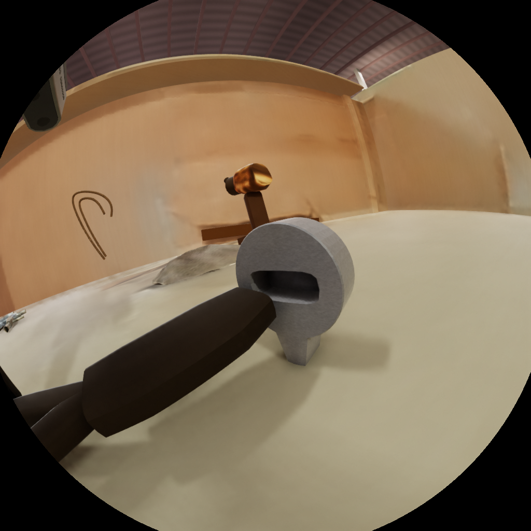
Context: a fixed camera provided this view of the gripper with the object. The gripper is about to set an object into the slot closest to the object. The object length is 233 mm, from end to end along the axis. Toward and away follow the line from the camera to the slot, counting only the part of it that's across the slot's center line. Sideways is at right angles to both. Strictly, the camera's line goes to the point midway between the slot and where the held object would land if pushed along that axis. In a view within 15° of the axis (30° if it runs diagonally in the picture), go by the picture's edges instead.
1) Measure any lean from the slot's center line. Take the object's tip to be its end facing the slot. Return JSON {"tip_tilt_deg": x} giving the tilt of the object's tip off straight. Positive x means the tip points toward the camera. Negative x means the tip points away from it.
{"tip_tilt_deg": 8}
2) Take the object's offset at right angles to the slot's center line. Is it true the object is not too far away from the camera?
No
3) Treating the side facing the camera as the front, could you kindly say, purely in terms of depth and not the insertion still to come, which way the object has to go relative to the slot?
Toward the front
